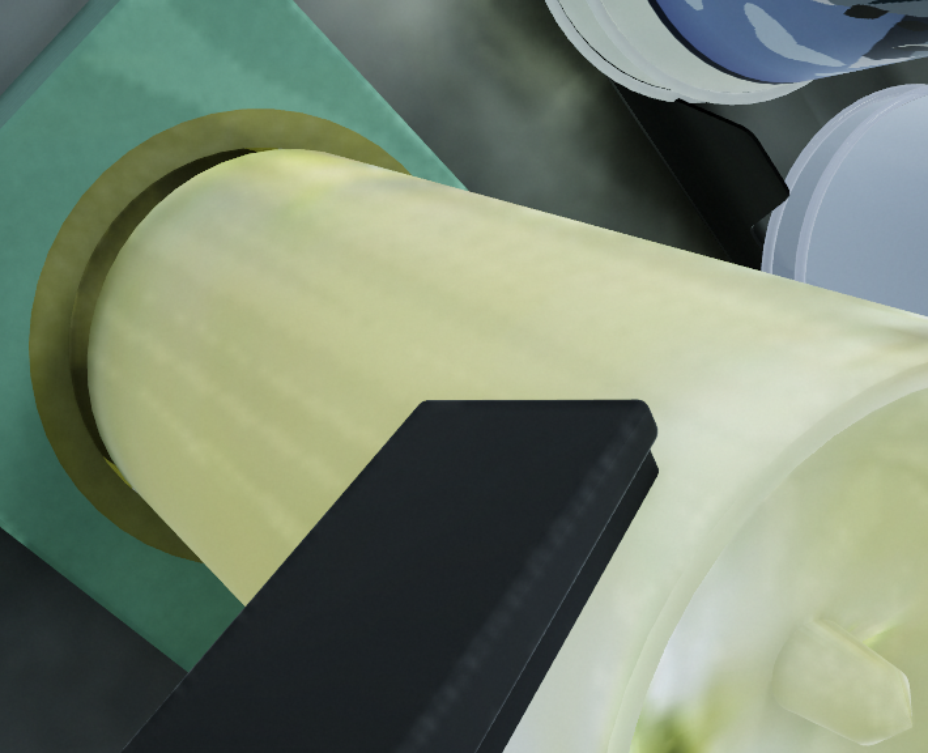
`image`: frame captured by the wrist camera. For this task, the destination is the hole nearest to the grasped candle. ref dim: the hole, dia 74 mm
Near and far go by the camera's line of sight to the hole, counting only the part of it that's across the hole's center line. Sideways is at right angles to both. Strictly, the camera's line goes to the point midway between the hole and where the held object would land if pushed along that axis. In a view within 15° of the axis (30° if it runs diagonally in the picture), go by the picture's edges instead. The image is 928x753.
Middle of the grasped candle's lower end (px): (279, 348)
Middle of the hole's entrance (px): (263, 343)
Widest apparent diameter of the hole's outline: 387 px
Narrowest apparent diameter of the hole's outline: 364 px
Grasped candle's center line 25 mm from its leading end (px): (339, 384)
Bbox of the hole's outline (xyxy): [70, 148, 438, 530]
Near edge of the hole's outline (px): (87, 263)
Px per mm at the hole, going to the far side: 4.9
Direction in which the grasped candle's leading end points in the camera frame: [-0.45, -0.26, 0.85]
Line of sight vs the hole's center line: 20 degrees
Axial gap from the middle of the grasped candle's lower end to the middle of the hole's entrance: 0.0126 m
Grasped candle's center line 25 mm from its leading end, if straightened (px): (327, 370)
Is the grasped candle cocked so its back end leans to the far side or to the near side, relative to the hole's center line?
Far side
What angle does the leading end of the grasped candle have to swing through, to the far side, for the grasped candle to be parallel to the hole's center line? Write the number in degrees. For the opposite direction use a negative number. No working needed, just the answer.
7
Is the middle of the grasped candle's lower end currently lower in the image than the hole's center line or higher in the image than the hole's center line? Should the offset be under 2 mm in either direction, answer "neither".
neither
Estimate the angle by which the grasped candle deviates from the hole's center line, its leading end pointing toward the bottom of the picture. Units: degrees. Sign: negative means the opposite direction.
-3
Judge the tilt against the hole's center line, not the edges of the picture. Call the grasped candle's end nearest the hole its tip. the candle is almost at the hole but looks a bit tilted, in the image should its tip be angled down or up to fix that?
its tip should be angled down.
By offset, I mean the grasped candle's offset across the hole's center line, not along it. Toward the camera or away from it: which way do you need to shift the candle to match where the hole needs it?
Away
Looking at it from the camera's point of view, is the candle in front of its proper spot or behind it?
front
